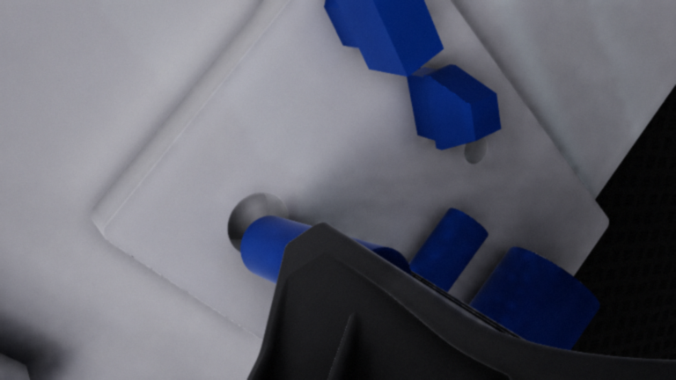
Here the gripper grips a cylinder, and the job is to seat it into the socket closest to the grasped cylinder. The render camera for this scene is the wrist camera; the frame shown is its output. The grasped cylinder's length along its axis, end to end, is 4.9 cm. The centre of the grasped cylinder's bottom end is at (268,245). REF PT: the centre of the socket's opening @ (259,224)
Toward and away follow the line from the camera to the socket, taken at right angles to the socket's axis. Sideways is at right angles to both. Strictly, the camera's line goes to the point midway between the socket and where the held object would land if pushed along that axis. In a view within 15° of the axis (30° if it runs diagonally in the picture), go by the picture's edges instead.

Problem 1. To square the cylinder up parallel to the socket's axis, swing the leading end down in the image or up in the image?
up
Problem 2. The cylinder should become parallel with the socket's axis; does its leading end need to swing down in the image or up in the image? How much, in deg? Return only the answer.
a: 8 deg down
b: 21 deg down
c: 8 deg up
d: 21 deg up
c
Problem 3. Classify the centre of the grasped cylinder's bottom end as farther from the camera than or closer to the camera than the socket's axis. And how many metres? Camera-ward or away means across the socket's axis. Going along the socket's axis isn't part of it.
farther, 0.004 m
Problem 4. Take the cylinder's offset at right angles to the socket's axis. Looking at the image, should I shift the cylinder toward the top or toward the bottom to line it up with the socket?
Shift it toward the top of the image.
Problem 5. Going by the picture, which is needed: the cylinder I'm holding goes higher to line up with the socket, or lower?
higher
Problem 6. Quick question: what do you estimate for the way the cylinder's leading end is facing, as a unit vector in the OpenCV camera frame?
[-0.54, -0.10, 0.84]
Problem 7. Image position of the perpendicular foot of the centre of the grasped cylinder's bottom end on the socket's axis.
(264,228)
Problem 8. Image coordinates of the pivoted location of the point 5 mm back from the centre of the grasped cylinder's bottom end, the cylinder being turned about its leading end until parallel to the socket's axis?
(276,252)
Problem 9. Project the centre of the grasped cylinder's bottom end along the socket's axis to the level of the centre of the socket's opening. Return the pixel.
(262,241)
